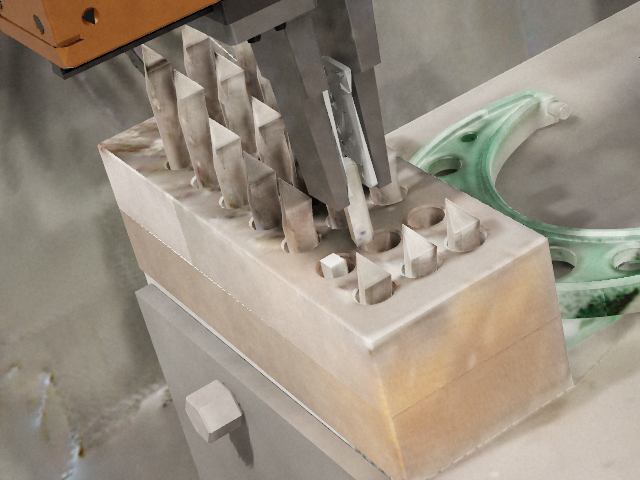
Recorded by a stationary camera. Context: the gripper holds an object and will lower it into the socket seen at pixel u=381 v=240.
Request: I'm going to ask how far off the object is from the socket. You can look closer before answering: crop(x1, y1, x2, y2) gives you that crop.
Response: crop(300, 150, 460, 310)
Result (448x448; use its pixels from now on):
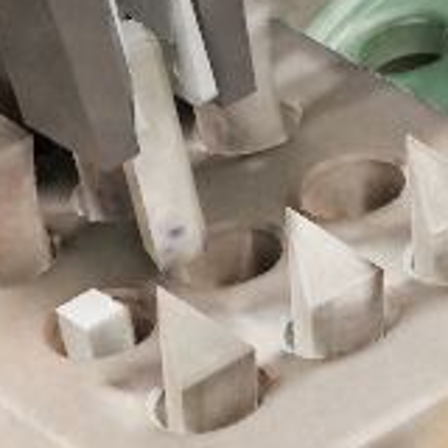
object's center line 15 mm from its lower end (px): (148, 131)
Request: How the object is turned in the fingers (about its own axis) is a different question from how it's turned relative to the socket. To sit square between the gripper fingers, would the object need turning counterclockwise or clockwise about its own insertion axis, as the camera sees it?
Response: Counterclockwise
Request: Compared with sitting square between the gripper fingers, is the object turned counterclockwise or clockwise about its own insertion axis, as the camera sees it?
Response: Clockwise
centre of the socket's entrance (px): (229, 253)
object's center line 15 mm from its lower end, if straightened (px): (149, 132)
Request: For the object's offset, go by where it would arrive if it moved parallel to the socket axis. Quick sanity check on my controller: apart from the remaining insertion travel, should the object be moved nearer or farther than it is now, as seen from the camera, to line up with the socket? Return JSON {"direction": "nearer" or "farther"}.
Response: {"direction": "farther"}
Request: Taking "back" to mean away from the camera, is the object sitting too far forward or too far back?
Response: too far forward
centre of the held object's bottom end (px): (178, 249)
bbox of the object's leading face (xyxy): [144, 228, 213, 271]
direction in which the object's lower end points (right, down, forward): [0.23, 0.84, 0.50]
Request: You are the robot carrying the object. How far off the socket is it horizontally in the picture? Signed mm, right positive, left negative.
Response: -5 mm
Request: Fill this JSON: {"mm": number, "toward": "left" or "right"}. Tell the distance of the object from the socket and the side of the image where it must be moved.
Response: {"mm": 5, "toward": "right"}
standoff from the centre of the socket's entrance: 4 mm
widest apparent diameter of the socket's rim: 110 px
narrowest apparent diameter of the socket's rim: 58 px
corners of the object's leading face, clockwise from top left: (144, 247), (195, 228), (213, 252), (161, 271)
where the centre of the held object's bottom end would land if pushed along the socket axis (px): (186, 279)
